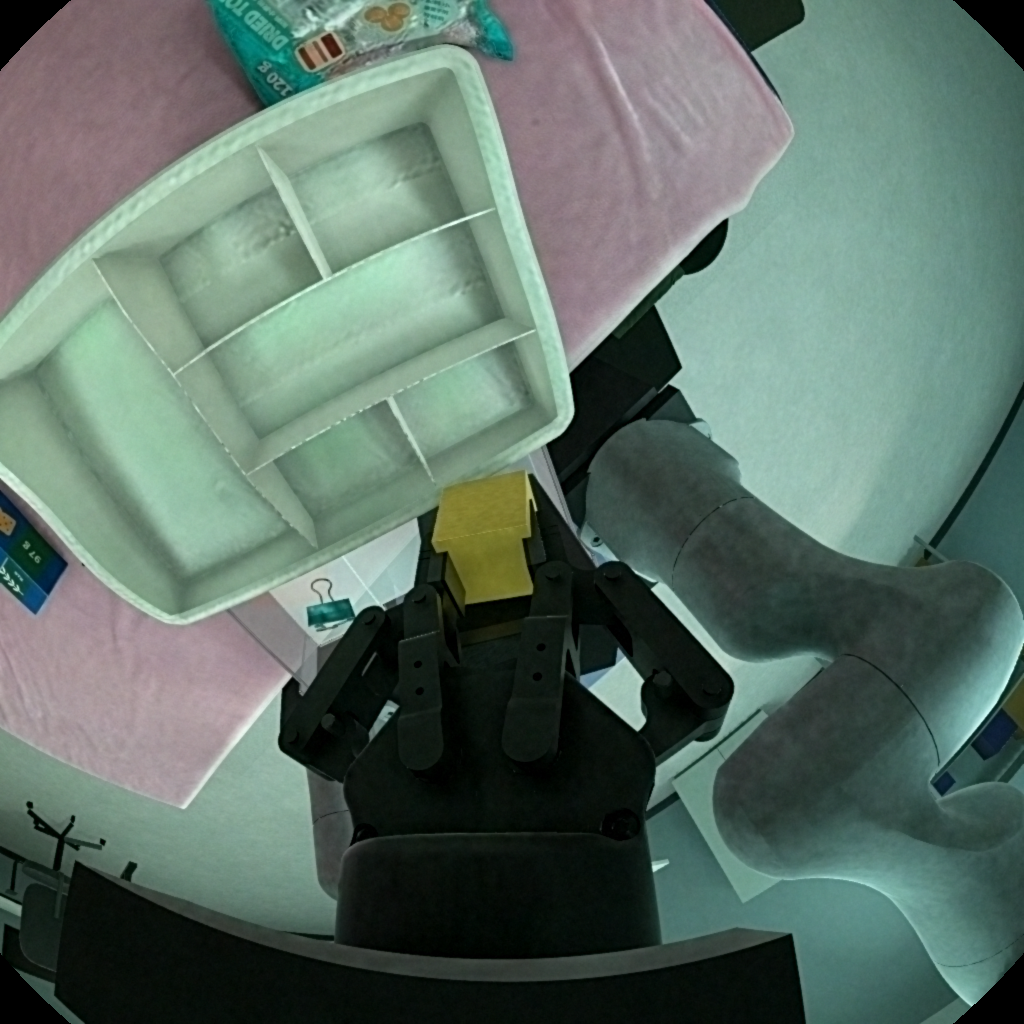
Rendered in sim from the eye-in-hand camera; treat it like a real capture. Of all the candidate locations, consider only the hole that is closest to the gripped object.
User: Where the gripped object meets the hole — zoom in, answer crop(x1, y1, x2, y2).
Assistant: crop(410, 490, 610, 690)
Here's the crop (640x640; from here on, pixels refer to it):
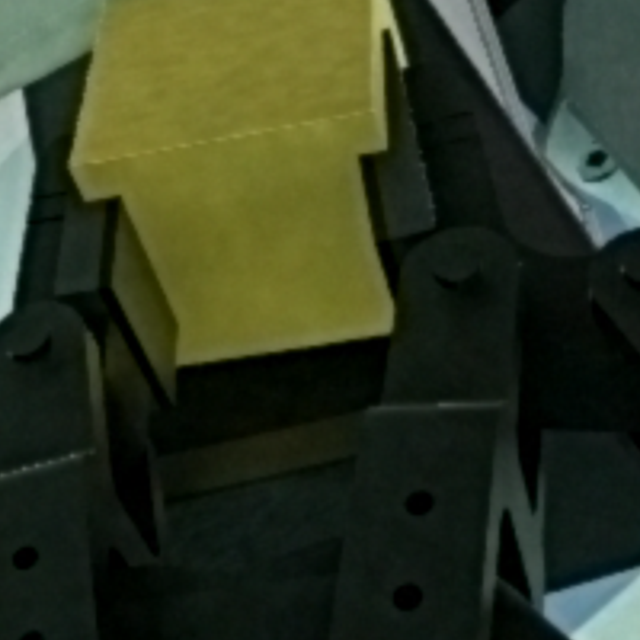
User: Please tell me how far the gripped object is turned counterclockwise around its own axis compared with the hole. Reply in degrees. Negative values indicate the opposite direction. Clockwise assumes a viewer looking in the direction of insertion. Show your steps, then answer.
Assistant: Across its leading end, its midline runs from [177, 270] to [433, 226]
Matched to the hole, that would run from [179, 296] to [426, 201]
So it's rolled about 17° clockwise
Answer: -17
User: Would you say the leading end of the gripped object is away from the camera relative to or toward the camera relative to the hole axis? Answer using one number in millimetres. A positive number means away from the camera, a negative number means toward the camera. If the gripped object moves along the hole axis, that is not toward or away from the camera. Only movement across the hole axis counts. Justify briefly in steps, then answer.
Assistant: Leading end at [302, 249], hole at [262, 332]
Gap along the axis ≈ 10.9 mm
Pushed straight in, it lands at [308, 310]
Its miss has a component of 17.5 px away from the camera
Scale that way ≈ 4.87 px/mm
Offset = 17.5 / 4.87 = 3.6 mm
Answer: 3.6
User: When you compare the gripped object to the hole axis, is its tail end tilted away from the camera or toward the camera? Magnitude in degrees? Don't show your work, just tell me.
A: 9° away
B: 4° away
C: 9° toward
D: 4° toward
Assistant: D
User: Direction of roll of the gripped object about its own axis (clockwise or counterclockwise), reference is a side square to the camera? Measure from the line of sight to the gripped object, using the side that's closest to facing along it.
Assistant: clockwise
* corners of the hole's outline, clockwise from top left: [109, 277], [356, 224], [435, 392], [153, 458]
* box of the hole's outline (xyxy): [109, 224, 435, 458]
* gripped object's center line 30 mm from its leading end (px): [239, 76]
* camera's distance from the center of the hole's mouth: 20.3 cm
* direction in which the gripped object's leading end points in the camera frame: [0.24, 0.77, 0.59]
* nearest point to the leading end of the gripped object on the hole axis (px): [255, 271]
